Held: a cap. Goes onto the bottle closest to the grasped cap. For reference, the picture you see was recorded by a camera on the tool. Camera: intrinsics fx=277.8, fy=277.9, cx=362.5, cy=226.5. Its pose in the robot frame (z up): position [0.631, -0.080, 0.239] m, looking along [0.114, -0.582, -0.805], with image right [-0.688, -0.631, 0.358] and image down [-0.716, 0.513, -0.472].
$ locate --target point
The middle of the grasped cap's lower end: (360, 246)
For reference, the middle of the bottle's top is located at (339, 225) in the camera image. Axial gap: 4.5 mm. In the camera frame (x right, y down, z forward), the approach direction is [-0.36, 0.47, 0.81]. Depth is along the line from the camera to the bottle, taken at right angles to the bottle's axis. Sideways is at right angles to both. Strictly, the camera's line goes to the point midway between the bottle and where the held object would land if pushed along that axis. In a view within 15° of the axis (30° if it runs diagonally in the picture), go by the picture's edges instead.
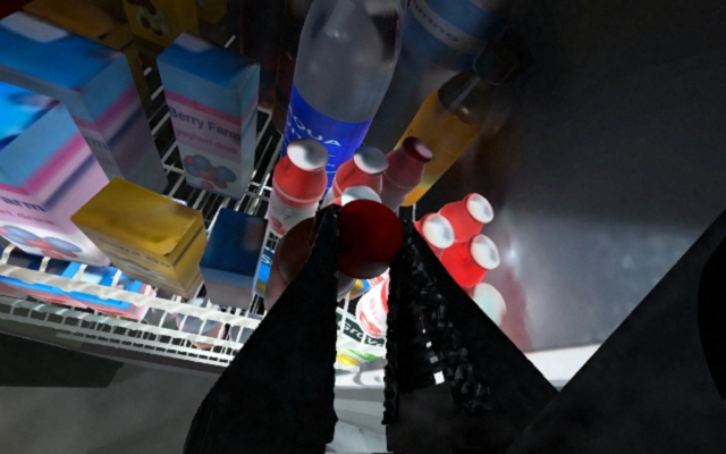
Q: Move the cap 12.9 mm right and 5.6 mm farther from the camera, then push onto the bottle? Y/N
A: No. That move goes the wrong way. Tilt the cap's tail end 5° right, pivoting on its leading end. Move the cap 12.9 mm left and 5.6 mm farther from the camera. Then guide it straight on.
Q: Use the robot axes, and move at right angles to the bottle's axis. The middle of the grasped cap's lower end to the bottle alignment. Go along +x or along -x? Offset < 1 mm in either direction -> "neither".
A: +x
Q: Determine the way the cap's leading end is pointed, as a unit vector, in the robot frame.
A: [-0.08, -0.03, -1.00]
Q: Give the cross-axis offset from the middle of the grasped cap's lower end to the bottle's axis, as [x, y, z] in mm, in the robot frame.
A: [13.9, -2.5, 0.0]
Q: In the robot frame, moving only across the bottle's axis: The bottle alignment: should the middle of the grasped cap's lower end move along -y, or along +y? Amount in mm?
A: 2.5 mm -y
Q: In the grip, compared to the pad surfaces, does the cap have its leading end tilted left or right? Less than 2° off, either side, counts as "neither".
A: neither
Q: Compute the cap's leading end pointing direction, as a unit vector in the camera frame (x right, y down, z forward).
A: [-0.28, 0.51, 0.81]
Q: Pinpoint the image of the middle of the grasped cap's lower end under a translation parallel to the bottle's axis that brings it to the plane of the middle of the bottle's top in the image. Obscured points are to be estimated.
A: (356, 250)
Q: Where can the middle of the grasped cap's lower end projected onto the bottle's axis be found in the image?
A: (342, 220)
